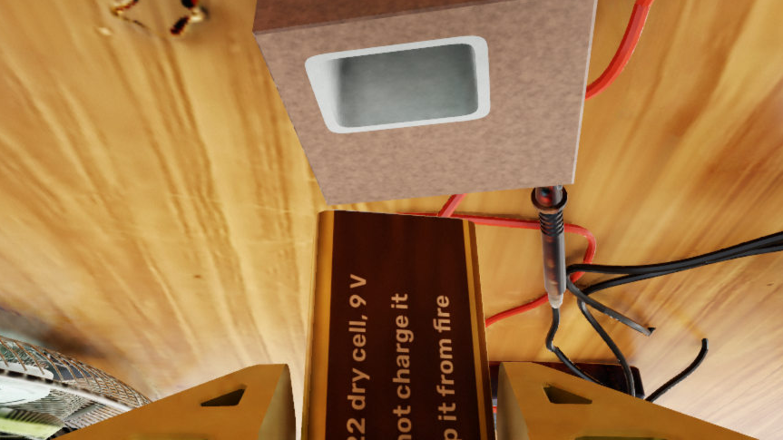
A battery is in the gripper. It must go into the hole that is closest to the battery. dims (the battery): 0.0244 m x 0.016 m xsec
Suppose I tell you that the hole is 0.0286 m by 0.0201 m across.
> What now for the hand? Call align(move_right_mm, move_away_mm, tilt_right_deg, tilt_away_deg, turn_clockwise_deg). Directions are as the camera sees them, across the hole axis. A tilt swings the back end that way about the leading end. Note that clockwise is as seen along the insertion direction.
align(2.3, 2.6, 0, -1, -17)

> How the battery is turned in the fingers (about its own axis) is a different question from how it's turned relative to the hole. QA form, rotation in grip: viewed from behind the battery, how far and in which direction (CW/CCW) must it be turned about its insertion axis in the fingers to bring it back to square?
9.5° CCW

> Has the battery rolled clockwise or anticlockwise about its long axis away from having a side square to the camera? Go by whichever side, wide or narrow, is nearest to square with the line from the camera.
Clockwise

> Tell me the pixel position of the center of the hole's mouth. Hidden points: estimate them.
(400, 88)

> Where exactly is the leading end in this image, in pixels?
(390, 236)

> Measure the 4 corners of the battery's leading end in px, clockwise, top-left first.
(316, 204), (478, 216), (454, 263), (311, 254)

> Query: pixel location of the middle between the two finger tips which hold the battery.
(394, 385)

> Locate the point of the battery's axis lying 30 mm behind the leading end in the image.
(393, 433)

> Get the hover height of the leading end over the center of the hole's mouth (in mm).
33.3 mm

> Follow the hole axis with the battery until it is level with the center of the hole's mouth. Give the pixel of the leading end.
(388, 79)

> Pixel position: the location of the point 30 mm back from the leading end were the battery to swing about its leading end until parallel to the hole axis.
(392, 432)
